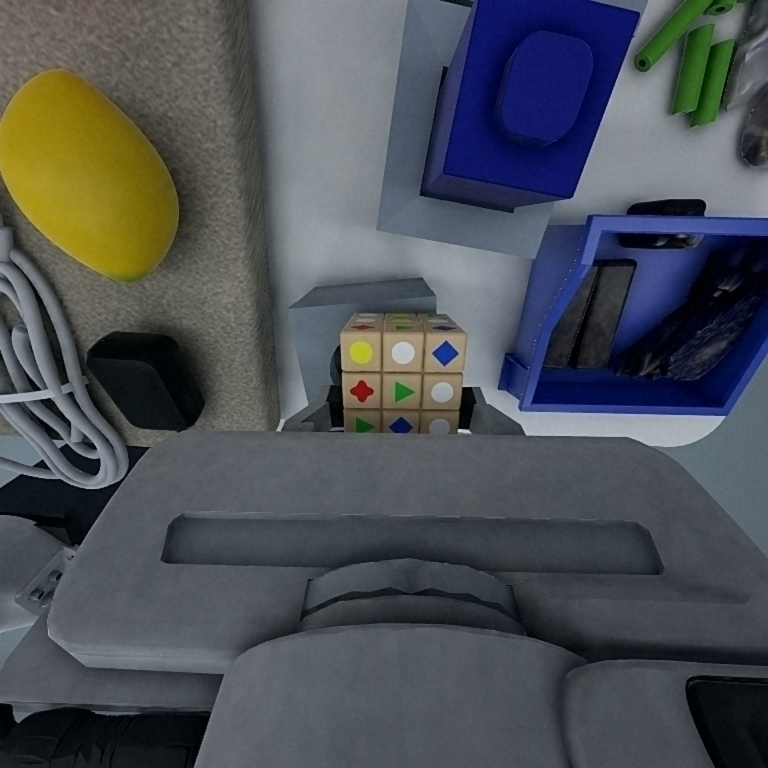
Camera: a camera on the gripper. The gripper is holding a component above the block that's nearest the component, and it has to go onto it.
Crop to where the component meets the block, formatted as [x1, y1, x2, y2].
[260, 120, 630, 490]
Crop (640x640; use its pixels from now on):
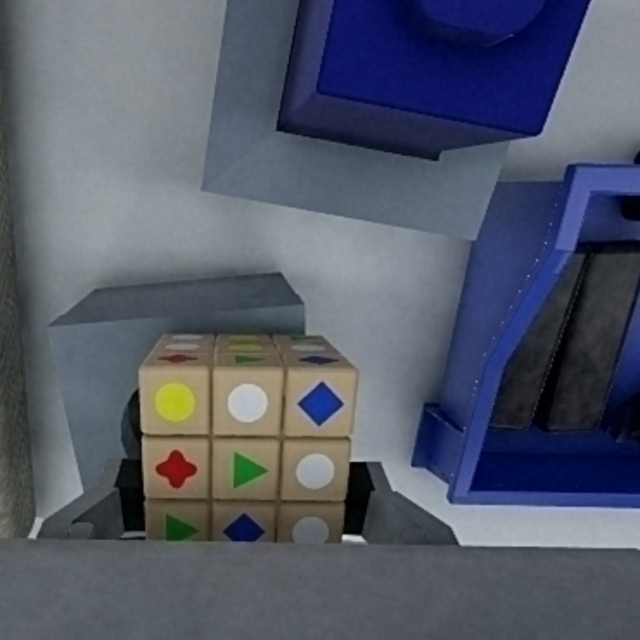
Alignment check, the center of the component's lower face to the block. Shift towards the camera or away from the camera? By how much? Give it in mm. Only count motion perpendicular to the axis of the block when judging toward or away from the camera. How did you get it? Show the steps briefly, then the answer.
Leading end at (240, 411), block at (188, 434)
Gap along the axis ≈ 4.2 mm
Pushed straight on, it lands at (240, 407)
Its miss has a component of 28.7 px towards the camera
Scale that way ≈ 2.41 px/mm
Offset = 28.7 / 2.41 = 11.9 mm
Answer: 11.9 mm away
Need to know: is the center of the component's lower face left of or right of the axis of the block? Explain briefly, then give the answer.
Leading end at (240, 411), block at (188, 434)
Gap along the axis ≈ 4.2 mm
Pushed straight on, it lands at (240, 407)
Its miss has a component of 51.5 px right
Scale that way ≈ 2.61 px/mm
Offset = 51.5 / 2.61 = 19.7 mm
Answer: Right
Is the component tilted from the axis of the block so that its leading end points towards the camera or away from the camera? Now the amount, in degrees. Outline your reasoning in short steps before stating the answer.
If it were straight, the component would be seen about 22° from end-on
It's seen about 16° from end-on
Its back end leans 22 - 16 = 6° towards the camera, so its leading end points away from the camera
Answer: 6° away
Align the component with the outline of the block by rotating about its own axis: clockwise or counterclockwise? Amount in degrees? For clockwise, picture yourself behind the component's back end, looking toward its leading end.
5° counterclockwise
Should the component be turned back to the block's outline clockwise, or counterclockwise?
counterclockwise
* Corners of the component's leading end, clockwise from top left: (162, 333), (323, 334), (312, 482), (166, 480)
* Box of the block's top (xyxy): [45, 304, 308, 539]
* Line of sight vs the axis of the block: 24°
